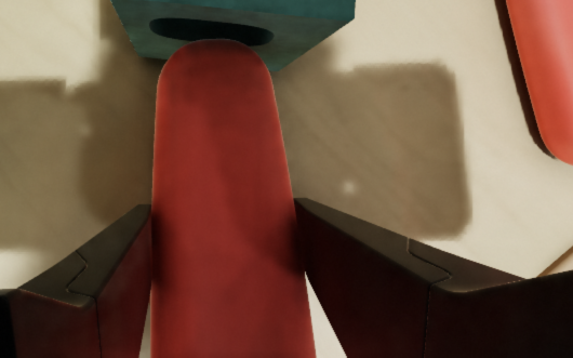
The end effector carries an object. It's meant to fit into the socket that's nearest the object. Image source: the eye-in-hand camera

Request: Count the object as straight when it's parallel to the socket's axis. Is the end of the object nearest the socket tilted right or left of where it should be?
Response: left
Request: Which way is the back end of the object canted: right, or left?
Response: It's canted right.
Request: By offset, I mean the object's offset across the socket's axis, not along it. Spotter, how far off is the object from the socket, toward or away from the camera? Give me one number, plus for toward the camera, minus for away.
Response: -7.5 mm
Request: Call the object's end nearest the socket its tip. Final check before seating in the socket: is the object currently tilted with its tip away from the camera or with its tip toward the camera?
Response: It is tilted with its tip 6.6° away from the camera.
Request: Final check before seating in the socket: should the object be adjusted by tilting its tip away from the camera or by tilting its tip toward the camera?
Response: It should be adjusted by tilting its tip 6.6° toward the camera.
